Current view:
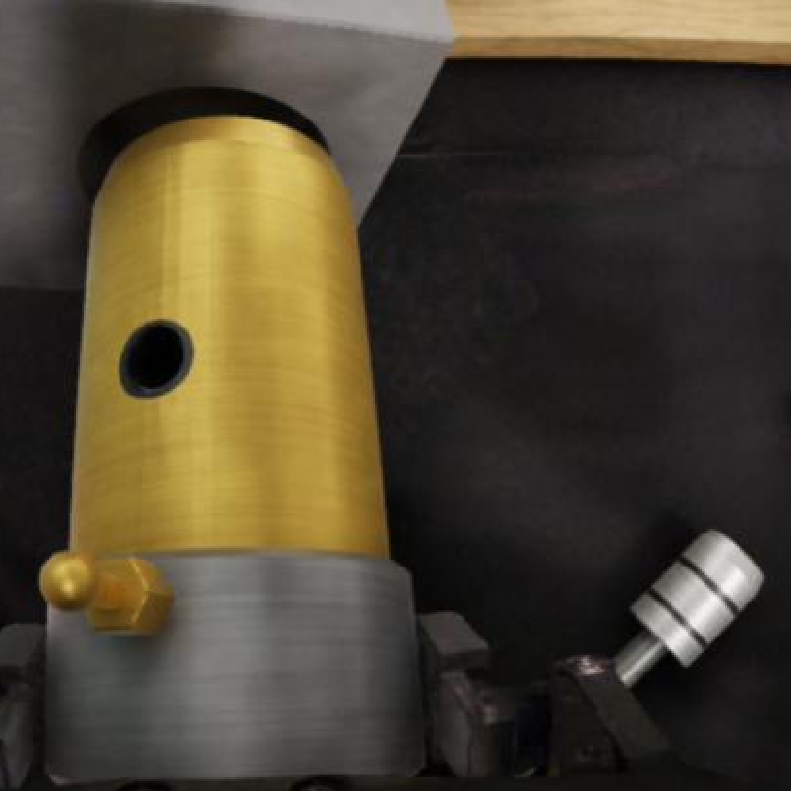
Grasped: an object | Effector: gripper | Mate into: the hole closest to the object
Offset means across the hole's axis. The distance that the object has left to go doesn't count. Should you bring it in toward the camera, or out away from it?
Out away from it
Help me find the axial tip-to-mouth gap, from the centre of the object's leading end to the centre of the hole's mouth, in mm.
9 mm
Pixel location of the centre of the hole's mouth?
[204, 174]
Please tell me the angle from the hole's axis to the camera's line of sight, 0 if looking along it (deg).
53 degrees
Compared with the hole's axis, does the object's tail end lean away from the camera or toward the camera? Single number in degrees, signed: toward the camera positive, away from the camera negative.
1
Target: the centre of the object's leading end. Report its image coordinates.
[223, 193]
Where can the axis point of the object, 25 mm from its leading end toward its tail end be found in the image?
[224, 305]
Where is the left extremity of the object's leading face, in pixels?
[104, 194]
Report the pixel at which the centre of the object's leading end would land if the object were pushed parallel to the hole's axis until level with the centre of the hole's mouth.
[222, 158]
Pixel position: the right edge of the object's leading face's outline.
[341, 192]
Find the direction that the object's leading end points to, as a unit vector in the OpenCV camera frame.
[-0.04, -0.84, 0.54]
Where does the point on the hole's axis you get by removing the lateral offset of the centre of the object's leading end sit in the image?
[204, 208]
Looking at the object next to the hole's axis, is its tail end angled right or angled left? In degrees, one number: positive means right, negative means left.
-1
